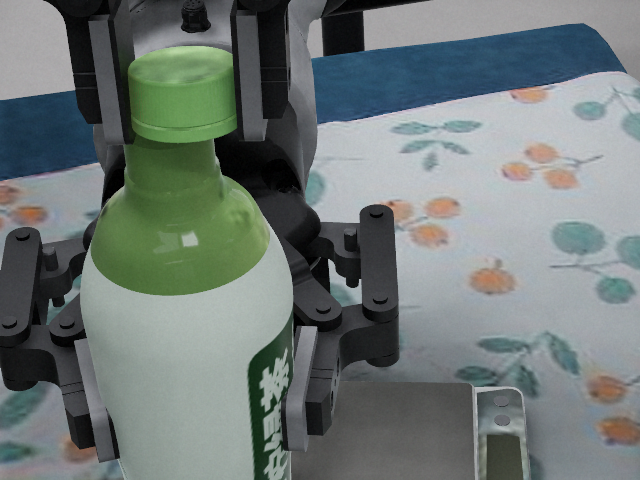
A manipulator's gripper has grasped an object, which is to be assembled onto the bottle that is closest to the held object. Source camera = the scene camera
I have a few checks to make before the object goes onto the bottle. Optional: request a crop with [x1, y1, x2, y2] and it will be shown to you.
[80, 0, 320, 240]
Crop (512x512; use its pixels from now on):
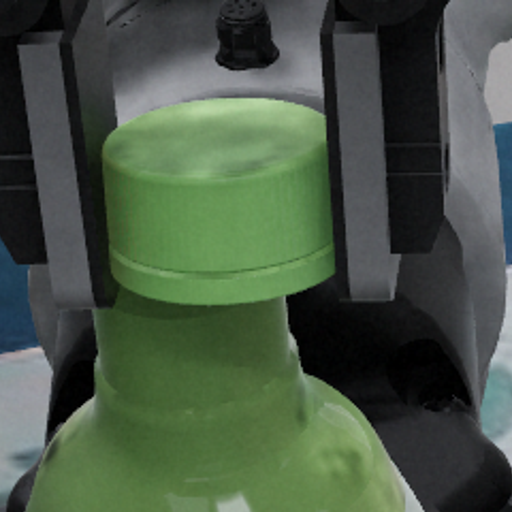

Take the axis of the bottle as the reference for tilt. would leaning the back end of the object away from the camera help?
no

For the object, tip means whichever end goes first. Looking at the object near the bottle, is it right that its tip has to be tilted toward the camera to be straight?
No

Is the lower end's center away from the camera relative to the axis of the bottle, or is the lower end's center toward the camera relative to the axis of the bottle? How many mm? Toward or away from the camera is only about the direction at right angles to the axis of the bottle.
Toward, 7.1 mm

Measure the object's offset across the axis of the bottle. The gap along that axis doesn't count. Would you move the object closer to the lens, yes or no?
No

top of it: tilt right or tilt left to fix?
left

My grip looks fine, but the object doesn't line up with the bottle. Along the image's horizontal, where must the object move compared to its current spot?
To the left of it.

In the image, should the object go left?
Yes
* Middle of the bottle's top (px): [184, 265]
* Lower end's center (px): [230, 259]
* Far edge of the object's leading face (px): [223, 217]
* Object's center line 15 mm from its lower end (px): [220, 148]
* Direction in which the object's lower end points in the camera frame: [0.04, 0.89, 0.44]
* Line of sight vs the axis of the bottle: 58.0 degrees
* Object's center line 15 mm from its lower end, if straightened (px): [218, 157]
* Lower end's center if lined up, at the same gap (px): [180, 236]
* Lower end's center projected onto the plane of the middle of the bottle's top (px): [233, 289]
